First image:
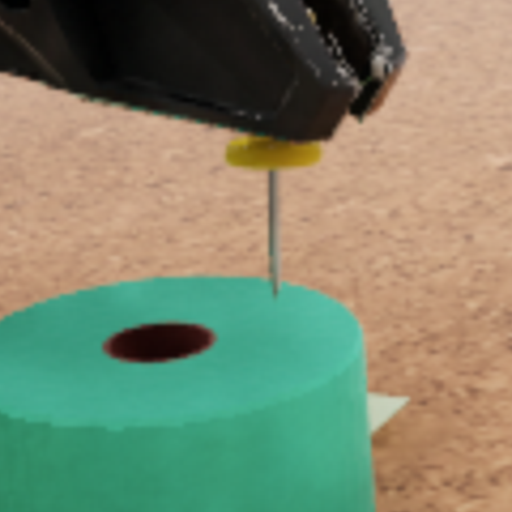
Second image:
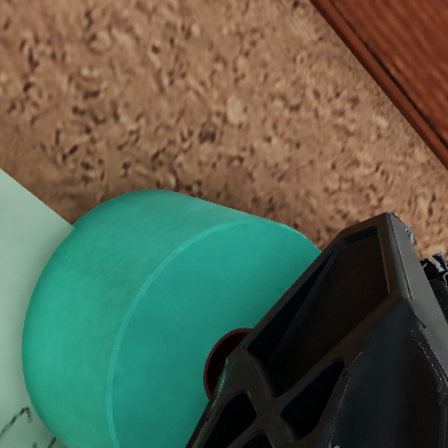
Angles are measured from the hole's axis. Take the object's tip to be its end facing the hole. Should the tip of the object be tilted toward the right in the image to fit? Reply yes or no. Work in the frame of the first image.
yes

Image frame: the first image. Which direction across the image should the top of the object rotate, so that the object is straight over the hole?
Left

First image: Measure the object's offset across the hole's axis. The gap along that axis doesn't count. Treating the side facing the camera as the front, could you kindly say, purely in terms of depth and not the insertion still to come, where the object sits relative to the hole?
In front of it

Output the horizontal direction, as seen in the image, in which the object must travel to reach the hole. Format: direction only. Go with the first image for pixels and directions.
left

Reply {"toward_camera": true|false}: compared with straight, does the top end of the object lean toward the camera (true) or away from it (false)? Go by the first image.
{"toward_camera": false}
